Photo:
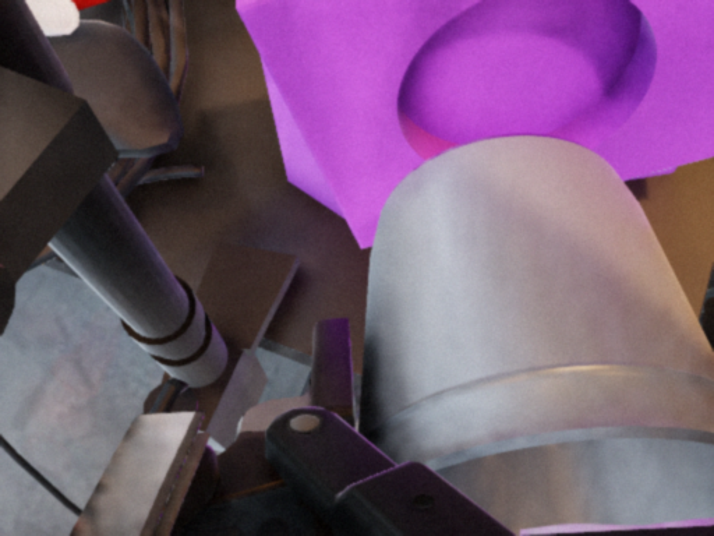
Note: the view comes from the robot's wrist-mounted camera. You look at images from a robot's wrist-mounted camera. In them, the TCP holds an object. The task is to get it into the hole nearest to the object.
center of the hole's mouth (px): (525, 93)
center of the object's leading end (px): (497, 216)
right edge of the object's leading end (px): (620, 185)
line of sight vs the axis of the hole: 46.3 degrees
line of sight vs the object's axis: 51.8 degrees
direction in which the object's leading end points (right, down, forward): [-0.05, -0.81, 0.58]
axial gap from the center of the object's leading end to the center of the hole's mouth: 33.2 mm
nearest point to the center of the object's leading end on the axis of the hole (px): (557, 193)
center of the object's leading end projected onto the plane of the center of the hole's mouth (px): (471, 116)
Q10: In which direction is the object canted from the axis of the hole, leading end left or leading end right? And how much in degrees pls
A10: right, 2.7 degrees
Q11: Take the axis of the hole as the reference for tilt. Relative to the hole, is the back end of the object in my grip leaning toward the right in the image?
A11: No
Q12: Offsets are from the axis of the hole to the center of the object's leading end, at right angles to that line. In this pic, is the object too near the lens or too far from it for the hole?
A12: Too far
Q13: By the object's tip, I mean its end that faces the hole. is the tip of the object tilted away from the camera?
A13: yes
